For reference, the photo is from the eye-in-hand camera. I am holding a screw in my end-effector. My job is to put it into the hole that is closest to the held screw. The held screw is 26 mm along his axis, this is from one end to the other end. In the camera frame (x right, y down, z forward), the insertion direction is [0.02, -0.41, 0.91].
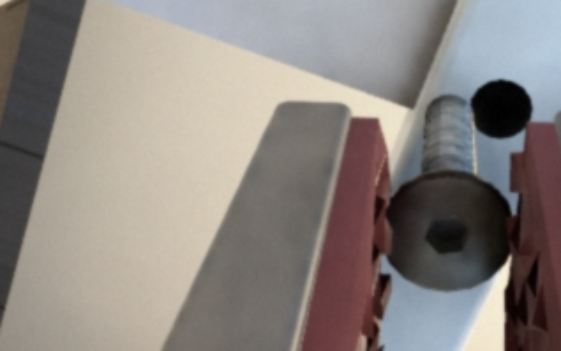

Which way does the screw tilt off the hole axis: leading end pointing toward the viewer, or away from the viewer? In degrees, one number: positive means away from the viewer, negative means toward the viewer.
0
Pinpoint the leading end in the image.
[449, 114]
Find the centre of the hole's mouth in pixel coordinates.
[500, 109]
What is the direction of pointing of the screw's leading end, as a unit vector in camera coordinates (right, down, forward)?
[0.01, -0.41, 0.91]
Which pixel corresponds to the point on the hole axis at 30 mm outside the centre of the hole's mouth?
[510, 253]
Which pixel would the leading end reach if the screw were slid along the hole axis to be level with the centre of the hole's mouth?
[449, 107]
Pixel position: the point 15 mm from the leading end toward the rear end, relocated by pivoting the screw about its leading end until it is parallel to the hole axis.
[445, 177]
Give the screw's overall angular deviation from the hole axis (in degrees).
1 degree
